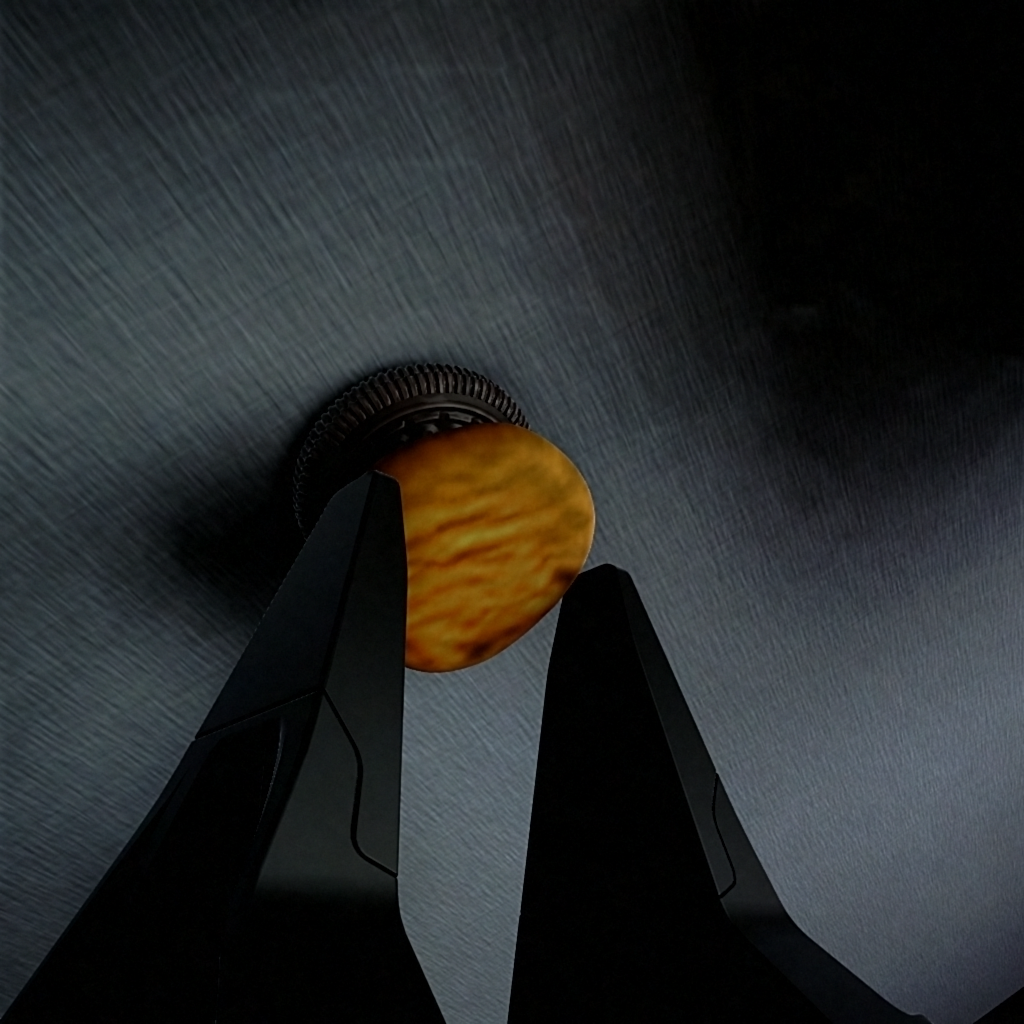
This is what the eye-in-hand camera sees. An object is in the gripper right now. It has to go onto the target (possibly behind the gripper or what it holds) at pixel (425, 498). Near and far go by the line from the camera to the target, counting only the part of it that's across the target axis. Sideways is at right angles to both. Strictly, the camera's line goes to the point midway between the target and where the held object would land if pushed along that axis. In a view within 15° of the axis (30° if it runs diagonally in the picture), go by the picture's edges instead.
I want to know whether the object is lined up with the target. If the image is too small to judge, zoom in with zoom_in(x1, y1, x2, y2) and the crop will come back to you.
zoom_in(240, 160, 720, 640)
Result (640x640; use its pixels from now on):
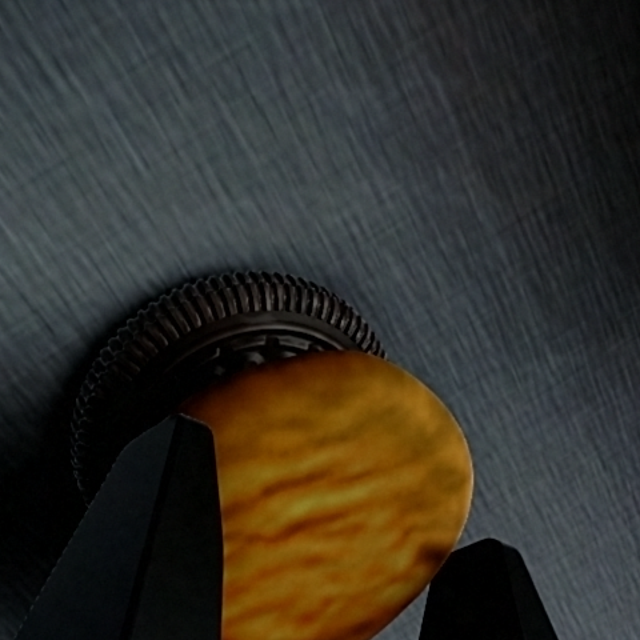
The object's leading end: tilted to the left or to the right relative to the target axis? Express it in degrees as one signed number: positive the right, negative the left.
-1
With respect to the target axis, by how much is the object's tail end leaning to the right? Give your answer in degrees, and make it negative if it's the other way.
1
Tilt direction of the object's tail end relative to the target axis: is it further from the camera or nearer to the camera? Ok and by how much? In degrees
0°
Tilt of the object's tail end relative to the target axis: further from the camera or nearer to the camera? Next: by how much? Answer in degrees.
0°
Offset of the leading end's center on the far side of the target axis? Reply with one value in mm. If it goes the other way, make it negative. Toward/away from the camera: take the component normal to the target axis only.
-2.7
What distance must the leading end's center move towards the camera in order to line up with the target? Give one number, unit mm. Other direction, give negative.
-2.7
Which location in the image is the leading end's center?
(287, 511)
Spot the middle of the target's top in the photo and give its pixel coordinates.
(246, 451)
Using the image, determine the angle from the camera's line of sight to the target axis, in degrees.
38
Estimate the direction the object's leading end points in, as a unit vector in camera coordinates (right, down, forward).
[-0.42, -0.52, 0.75]
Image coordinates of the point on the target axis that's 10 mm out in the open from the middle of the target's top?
(274, 494)
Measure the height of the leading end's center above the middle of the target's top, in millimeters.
17.1
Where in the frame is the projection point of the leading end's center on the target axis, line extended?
(294, 526)
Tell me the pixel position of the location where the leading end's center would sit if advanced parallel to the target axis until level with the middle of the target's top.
(239, 436)
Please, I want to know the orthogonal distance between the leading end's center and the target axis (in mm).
2.7
